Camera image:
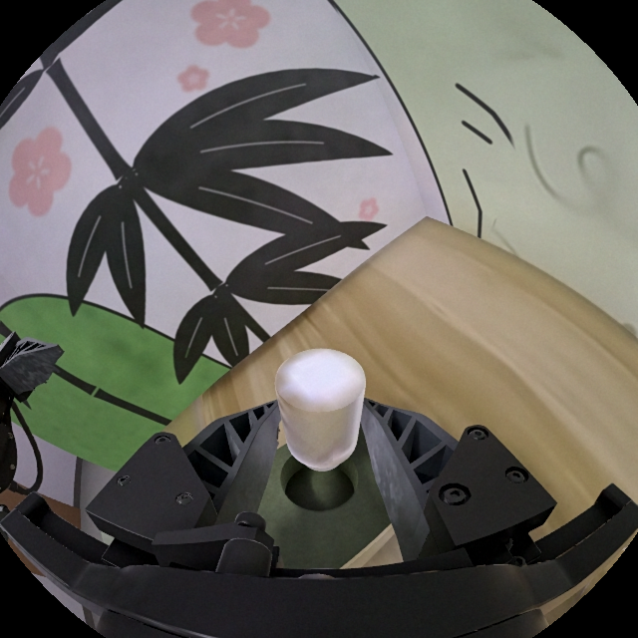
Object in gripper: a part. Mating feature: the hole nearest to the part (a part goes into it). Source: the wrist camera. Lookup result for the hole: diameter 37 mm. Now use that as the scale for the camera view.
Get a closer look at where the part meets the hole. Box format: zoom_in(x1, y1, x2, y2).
zoom_in(210, 340, 420, 550)
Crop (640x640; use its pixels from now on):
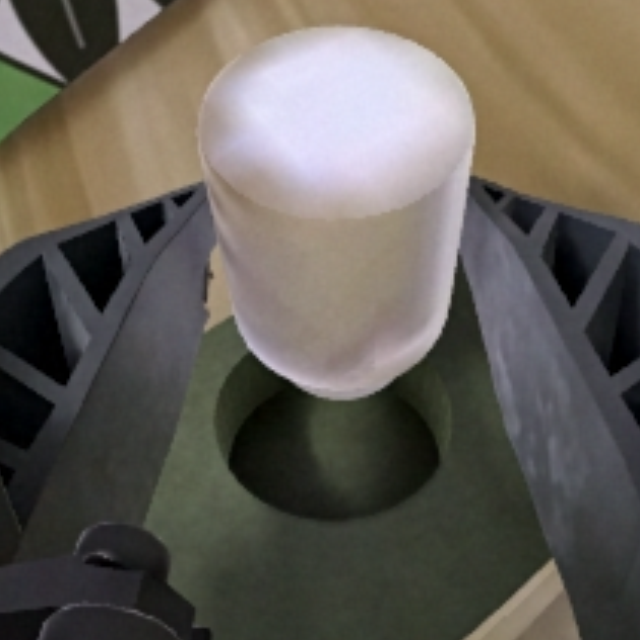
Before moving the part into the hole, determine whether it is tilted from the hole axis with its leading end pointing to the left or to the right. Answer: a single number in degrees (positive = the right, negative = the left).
1
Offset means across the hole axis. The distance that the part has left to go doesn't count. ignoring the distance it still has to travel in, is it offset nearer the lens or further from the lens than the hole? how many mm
further from the lens, 13.7 mm
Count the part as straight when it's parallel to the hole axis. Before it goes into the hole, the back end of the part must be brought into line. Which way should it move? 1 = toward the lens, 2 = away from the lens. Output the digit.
2
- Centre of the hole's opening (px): [332, 415]
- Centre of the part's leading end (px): [342, 342]
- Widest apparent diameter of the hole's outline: 238 px
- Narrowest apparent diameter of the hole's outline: 197 px
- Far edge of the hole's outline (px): [331, 322]
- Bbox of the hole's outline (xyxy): [214, 322, 452, 521]
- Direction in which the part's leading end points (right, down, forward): [0.02, 0.85, 0.53]
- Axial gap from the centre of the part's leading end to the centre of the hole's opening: 0.8 mm
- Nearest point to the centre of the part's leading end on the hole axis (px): [332, 413]
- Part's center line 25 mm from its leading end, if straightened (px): [341, 251]
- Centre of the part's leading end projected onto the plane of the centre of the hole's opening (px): [342, 345]
